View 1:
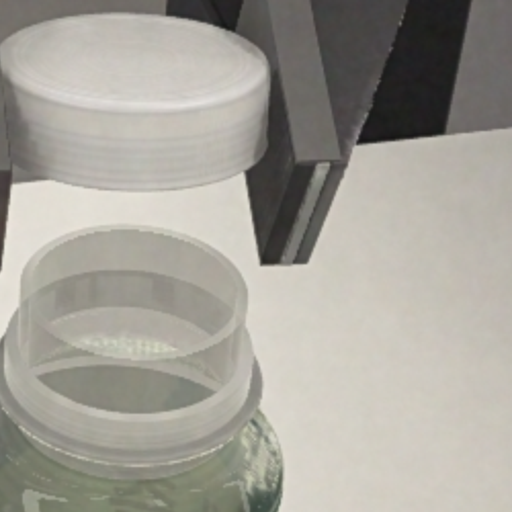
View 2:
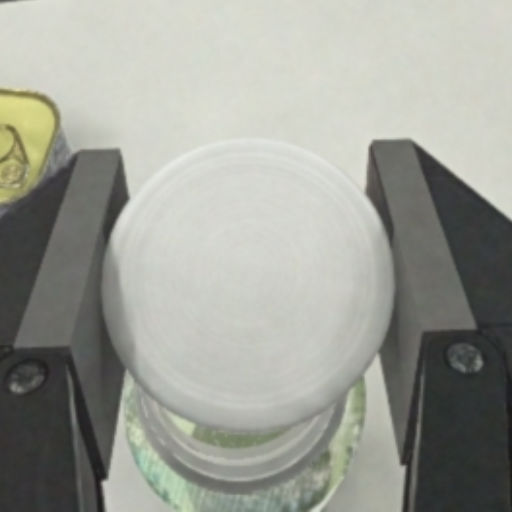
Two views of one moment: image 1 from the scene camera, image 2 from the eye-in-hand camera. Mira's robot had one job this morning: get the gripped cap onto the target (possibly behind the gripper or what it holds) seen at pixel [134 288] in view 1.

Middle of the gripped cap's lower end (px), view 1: x=128, y=136
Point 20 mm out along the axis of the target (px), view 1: x=144, y=177
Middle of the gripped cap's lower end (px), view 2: x=250, y=286
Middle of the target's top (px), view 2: x=237, y=351
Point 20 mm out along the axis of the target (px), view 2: x=231, y=318
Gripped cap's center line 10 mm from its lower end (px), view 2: x=249, y=274
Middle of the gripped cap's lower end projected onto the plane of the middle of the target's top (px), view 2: x=255, y=339
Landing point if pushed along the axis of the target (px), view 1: x=115, y=297

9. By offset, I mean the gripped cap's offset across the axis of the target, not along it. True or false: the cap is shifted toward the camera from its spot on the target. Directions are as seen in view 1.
True

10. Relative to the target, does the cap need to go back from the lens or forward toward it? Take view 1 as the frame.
Back from the lens, 2.7 mm.

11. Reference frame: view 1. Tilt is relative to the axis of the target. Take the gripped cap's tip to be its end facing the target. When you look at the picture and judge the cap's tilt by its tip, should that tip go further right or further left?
The tip should go further left.

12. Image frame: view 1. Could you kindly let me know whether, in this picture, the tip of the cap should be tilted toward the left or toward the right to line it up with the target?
The tip should be tilted toward the left.

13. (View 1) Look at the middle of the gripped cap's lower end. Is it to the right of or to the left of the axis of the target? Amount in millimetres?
Left, 2.7 mm

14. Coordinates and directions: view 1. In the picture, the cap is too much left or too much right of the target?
Too much left

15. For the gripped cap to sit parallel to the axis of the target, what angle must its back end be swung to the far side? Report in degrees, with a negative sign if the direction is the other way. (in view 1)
-9

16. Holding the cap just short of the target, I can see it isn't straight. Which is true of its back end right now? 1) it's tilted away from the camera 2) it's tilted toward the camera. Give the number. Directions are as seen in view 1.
1
